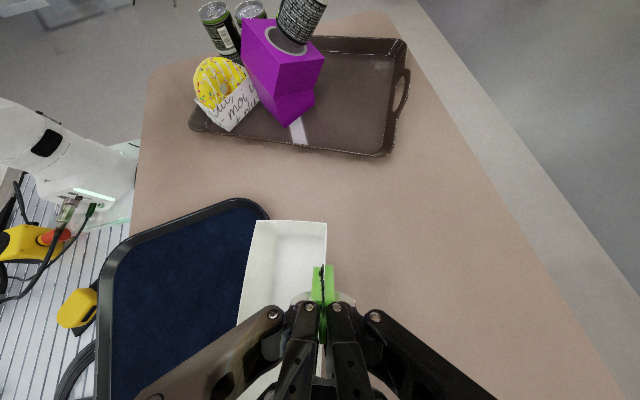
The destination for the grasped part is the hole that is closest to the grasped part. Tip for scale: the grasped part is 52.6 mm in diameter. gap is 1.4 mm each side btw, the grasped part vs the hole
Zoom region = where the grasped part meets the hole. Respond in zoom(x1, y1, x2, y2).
zoom(230, 0, 330, 100)
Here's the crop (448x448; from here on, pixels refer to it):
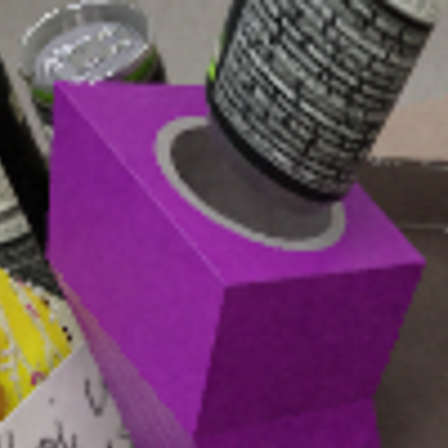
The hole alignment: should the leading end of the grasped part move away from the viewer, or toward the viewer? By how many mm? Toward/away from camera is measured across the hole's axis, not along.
Can't tell exactly from this view: probably between 8 mm toward and 5 mm away. A closer look or another angle would help.
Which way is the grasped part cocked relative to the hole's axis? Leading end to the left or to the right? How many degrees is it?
Left, 11 degrees
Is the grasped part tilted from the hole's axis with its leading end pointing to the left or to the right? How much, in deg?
Left, 11 degrees
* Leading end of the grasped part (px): [267, 165]
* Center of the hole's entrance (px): [254, 182]
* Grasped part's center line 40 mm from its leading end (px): [325, 31]
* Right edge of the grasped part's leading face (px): [324, 207]
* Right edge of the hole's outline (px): [332, 219]
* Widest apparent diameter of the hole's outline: 179 px
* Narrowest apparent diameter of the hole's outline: 85 px
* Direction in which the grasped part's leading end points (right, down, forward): [-0.55, 0.40, 0.73]
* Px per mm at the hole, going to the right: 3.2
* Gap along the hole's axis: 6 mm
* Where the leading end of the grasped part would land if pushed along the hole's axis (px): [263, 183]
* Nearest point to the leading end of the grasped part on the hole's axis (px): [258, 163]
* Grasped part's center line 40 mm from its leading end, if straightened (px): [301, 17]
